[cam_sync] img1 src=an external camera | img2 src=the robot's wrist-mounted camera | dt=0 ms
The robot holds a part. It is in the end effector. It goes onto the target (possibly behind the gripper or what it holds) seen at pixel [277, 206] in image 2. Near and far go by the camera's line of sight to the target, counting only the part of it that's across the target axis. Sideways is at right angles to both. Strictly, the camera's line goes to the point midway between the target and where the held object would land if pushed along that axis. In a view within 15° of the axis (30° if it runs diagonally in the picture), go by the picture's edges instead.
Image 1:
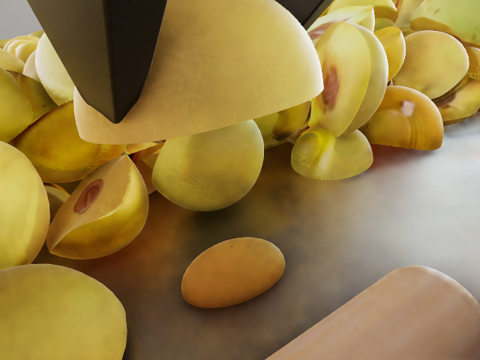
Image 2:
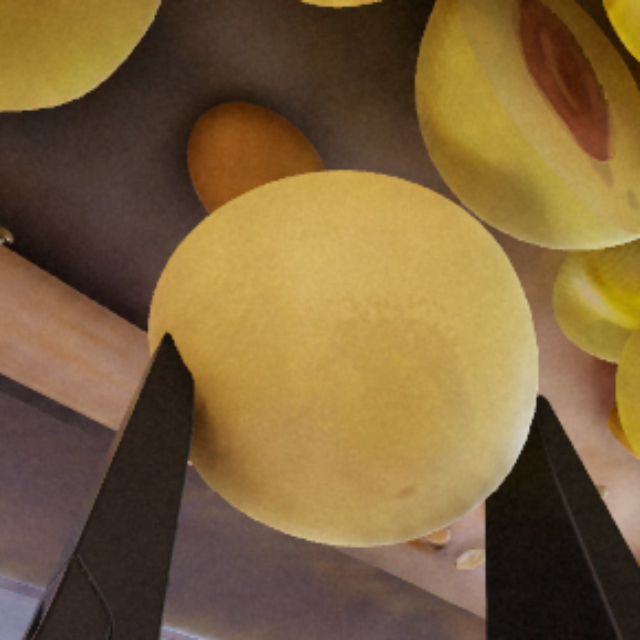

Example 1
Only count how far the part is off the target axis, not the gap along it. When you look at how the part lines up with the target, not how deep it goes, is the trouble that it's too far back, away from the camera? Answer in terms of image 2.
Yes
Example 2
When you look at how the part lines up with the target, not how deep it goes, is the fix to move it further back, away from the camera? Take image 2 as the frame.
No
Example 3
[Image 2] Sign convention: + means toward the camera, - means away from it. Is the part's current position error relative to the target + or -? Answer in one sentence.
The error is -.
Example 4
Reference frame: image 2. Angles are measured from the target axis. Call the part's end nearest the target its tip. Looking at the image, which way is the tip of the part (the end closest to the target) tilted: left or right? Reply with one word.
right
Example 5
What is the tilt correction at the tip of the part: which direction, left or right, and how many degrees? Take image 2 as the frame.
Left, 4°
